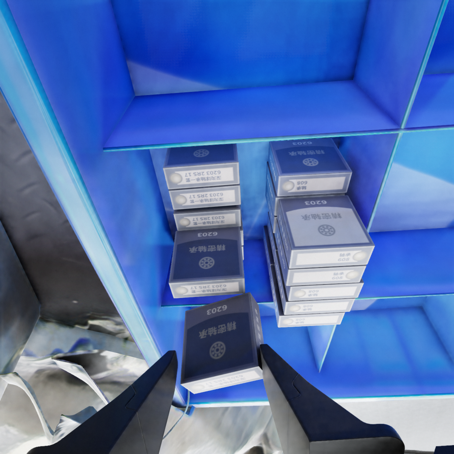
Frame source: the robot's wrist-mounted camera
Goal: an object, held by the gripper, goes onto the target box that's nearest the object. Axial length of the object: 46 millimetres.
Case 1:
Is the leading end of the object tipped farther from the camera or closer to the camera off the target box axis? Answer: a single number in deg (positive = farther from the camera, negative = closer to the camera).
1
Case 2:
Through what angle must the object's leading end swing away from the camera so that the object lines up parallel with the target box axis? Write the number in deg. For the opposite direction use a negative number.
-1
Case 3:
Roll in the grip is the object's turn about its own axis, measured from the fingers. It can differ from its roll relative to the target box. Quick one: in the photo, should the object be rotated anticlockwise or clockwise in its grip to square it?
It should be rotated clockwise in its grip.
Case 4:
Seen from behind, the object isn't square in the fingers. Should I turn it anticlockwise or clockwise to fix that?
clockwise
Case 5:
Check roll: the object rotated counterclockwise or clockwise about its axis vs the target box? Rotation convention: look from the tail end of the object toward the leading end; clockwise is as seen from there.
Counterclockwise
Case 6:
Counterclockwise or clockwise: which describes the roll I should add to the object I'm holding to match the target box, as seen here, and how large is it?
Clockwise, 20°.
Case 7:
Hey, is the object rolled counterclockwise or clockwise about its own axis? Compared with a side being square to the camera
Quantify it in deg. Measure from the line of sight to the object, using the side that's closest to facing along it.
Counterclockwise, 23 degrees
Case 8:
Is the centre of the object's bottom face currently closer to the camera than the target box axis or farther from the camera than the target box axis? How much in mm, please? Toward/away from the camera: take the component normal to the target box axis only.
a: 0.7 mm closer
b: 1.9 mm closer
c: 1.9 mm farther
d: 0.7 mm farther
b
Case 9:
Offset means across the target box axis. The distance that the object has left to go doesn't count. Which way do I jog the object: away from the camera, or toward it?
away
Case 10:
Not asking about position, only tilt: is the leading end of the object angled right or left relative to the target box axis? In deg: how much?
Left, 1 degree
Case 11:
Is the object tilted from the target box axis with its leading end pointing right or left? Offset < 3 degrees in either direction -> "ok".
ok
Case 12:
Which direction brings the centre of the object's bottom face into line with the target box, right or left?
Left
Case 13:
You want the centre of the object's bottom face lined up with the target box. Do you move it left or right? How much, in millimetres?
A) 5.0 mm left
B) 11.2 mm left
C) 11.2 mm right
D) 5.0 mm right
A
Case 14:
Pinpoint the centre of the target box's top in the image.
(214, 255)
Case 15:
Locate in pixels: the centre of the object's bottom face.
(221, 307)
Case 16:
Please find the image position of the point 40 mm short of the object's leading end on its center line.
(223, 370)
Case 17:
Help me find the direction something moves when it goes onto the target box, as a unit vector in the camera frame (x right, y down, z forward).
[-0.03, -0.68, 0.74]
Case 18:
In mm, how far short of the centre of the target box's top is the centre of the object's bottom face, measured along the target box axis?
47.0 mm
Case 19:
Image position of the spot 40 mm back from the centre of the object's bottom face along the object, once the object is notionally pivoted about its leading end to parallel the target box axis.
(223, 371)
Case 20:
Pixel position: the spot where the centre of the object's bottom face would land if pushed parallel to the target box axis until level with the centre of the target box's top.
(220, 253)
